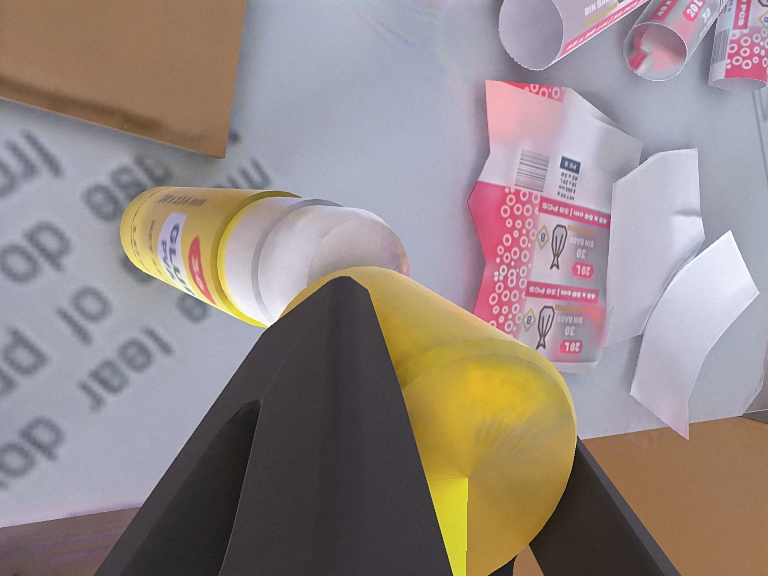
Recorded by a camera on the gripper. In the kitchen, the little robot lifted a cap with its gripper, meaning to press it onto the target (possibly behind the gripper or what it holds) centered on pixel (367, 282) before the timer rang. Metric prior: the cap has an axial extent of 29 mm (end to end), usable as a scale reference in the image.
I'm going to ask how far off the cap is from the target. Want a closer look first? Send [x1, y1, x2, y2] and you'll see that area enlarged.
[150, 166, 560, 576]
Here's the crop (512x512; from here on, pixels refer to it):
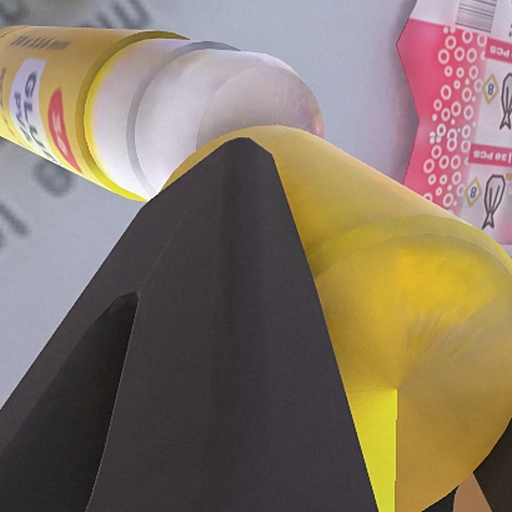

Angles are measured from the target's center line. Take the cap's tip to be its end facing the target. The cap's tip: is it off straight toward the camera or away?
Away, by 11°.
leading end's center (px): (261, 241)
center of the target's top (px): (271, 145)
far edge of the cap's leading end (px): (355, 273)
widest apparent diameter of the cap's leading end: 240 px
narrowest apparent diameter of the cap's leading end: 207 px
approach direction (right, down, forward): [-0.59, -0.15, 0.79]
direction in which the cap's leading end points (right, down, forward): [-0.37, -0.25, 0.89]
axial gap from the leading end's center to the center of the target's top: 3.8 mm
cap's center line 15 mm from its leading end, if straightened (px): (353, 281)
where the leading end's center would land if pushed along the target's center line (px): (242, 233)
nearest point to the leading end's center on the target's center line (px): (291, 150)
